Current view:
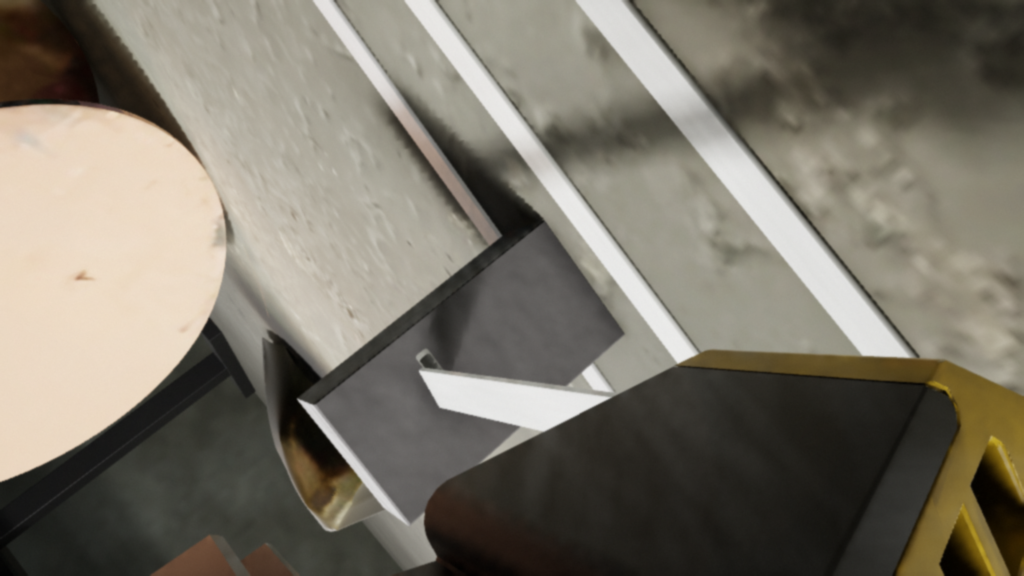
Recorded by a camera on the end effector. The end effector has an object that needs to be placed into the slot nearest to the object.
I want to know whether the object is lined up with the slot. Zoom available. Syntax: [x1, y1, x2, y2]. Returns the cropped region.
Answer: [380, 300, 510, 430]
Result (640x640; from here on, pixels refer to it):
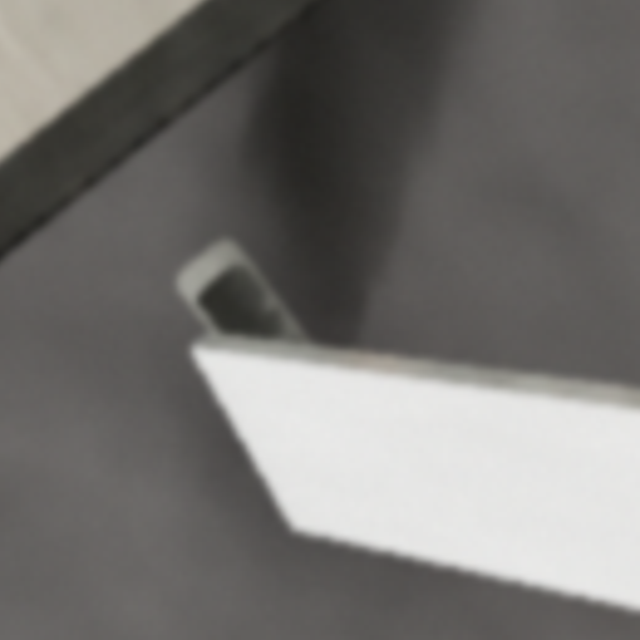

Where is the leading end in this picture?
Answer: (253, 431)

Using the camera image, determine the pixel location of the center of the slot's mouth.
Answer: (290, 375)

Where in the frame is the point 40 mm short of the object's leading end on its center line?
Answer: (510, 478)

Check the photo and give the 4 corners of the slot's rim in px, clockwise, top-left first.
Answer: (192, 296), (239, 258), (386, 452), (340, 491)

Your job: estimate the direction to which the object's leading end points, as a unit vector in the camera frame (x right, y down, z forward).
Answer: [-0.44, 0.03, 0.90]

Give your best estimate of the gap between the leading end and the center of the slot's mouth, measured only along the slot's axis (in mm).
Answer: 4 mm

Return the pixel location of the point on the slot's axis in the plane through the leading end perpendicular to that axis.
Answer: (308, 377)

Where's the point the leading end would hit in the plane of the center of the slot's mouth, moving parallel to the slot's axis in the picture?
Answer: (236, 428)

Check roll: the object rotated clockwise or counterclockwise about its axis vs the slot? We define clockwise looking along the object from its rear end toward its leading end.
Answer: clockwise

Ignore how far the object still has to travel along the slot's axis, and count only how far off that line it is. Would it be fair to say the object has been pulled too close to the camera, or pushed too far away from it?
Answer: pulled

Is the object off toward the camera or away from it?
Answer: toward

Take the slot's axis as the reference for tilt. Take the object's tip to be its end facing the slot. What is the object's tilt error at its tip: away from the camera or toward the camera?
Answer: The tip is off by 5° toward the camera.

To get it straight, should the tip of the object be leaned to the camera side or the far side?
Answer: Lean it 5° to the far side.

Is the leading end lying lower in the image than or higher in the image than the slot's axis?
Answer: lower
